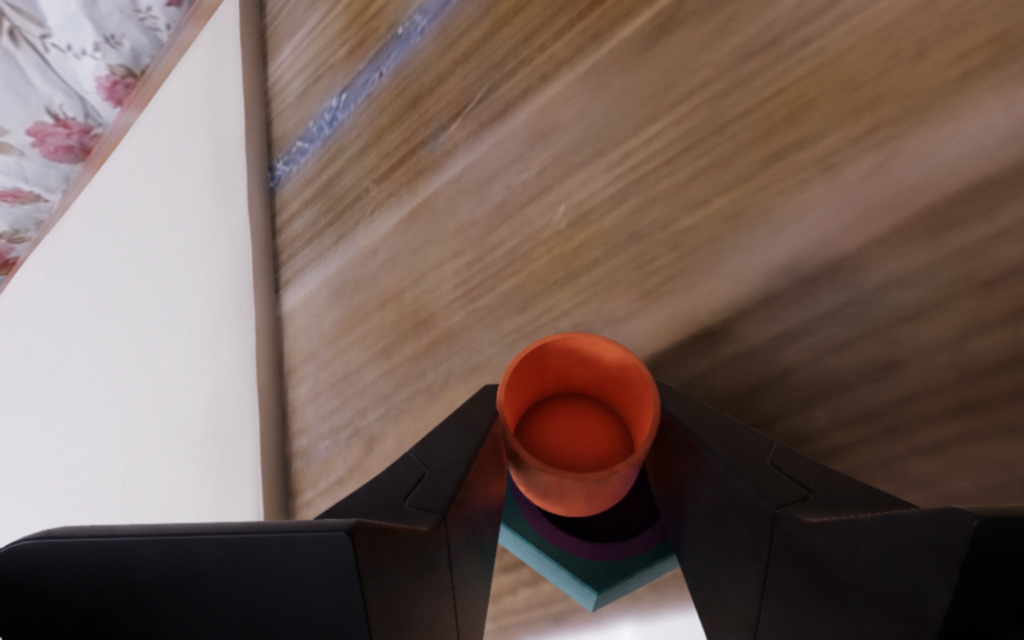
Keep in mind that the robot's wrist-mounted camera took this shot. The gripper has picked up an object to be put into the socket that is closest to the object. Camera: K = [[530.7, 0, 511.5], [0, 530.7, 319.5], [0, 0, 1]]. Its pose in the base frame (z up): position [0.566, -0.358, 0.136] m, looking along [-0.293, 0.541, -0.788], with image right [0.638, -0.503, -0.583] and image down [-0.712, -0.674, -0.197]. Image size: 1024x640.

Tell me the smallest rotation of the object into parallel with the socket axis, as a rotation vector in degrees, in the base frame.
[-2, 0, 1]
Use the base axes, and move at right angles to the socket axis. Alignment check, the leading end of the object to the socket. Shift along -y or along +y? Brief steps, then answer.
Move right ≈ 5.8 mm, along [0.60, -0.65, -0.46]
Move to the far side ≈ -1.6 mm, along [0.52, 0.76, -0.40]
y: 5.8 × -0.65 + -1.6 × 0.76 = -5.0 mm
Answer: -y
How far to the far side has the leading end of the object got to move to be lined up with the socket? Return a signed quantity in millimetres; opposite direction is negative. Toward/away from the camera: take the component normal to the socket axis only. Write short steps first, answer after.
Leading end at [572, 450], socket at [598, 464]
Gap along the axis ≈ 1.6 mm
Pushed straight in, it lands at [571, 453]
Its miss has a component of 7.2 px to the far side
Scale that way ≈ 4.42 px/mm
Offset = 7.2 / 4.42 = 1.6 mm
Answer: -1.6
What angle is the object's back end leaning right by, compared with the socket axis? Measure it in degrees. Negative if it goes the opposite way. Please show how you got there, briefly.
Leading end at [572, 450]
20 mm back along its center line: [576, 411]
If it were straight, that would be at [574, 407]
The difference has a component of 2.3 px right
At about 5.47 px/mm, that's 2.3 / 5.47 = 0.4 mm
Its back end leans asin(0.4 / 20) = 1° that way, so its leading end points left
Answer: 1
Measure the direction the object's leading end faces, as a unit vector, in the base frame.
[-0.61, 0.04, -0.79]
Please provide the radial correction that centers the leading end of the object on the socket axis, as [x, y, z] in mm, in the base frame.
[2.6, -5.0, -2.1]
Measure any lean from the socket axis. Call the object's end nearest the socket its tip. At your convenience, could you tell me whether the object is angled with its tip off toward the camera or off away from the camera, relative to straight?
Away
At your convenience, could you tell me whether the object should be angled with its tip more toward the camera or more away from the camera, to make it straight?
Toward
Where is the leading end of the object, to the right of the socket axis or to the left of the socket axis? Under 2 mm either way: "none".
left
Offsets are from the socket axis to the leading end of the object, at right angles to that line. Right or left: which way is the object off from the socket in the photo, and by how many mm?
Left, 5.8 mm
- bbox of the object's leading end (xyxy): [506, 391, 639, 518]
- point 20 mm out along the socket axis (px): [604, 423]
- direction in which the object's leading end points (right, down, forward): [0.05, 0.56, 0.82]
